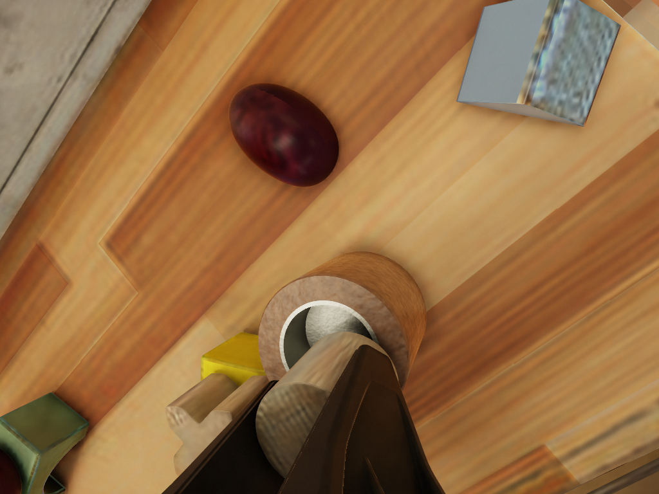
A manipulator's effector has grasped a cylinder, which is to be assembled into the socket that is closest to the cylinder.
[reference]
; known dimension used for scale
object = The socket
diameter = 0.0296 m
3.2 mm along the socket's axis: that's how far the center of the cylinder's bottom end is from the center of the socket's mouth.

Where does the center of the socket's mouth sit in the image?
[328, 352]

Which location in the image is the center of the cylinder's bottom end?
[350, 377]

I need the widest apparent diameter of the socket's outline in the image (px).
100

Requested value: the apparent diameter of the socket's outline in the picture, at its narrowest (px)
86

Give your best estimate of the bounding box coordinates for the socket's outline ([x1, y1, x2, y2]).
[283, 304, 376, 399]

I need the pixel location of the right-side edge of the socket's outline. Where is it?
[376, 359]

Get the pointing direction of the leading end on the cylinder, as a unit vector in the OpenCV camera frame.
[0.36, -0.20, 0.91]

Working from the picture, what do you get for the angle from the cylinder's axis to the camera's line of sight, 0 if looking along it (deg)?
34

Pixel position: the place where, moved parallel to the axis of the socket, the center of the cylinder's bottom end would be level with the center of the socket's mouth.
[354, 372]

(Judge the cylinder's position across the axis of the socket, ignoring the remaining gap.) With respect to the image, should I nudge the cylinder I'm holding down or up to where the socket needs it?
up

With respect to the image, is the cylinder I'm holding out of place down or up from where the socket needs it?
down

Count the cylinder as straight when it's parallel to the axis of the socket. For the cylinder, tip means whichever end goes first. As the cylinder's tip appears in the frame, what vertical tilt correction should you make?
Tip tilted down

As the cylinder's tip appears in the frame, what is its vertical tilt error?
Tip tilted up
